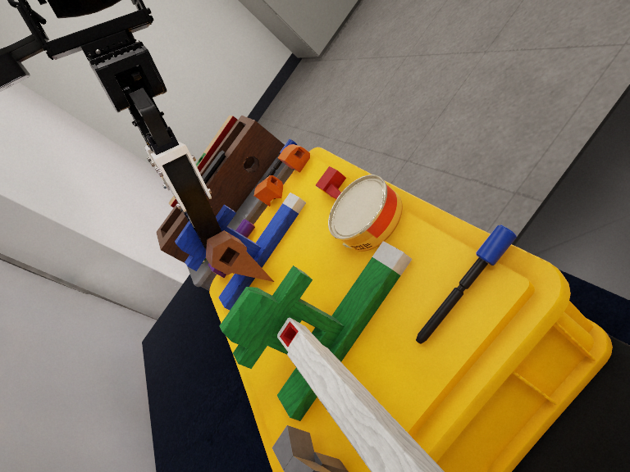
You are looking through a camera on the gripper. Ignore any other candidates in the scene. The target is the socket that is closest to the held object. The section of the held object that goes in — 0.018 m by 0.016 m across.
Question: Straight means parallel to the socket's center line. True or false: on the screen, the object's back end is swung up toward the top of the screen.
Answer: True
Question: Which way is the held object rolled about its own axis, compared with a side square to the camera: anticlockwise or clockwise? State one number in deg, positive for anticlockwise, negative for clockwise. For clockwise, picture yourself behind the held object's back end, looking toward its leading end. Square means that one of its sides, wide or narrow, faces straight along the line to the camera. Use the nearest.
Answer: 18.1
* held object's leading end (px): (289, 329)
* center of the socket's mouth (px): (229, 256)
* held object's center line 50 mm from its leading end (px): (312, 357)
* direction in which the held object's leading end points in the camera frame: [-0.37, -0.19, 0.91]
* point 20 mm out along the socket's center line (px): (234, 262)
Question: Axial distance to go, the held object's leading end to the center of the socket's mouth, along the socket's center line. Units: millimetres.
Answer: Can't tell exactly from this far: about 157 to 208 mm. A closer look would settle it.
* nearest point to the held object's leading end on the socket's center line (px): (288, 329)
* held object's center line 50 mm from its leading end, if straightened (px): (317, 363)
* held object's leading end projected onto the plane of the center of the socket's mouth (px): (230, 256)
